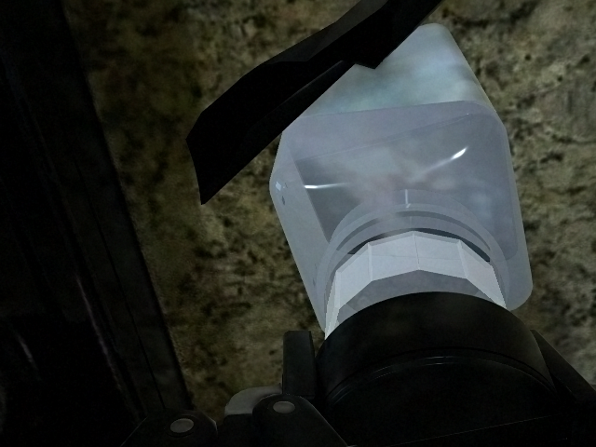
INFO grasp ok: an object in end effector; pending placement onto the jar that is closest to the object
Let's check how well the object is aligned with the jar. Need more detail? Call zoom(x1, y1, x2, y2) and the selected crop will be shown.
zoom(226, 77, 596, 447)
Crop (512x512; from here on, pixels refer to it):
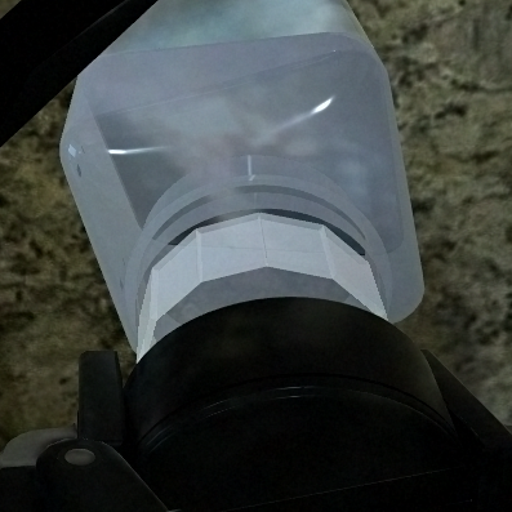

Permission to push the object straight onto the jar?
Not yet. Swing the object's rear end 3 degrees left and 5 degrees to the near side, pivoting on its leading end. Then push it straight on.

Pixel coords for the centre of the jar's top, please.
x=265, y=366

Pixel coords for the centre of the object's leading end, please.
x=273, y=413

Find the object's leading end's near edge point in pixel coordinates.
x=258, y=296

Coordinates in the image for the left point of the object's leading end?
x=120, y=432

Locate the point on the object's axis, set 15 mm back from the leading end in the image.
x=288, y=487

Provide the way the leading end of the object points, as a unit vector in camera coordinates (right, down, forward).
[0.01, -0.57, 0.82]

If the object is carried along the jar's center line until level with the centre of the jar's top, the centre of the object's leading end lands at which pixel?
x=267, y=365

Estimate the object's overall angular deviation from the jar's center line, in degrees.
6 degrees
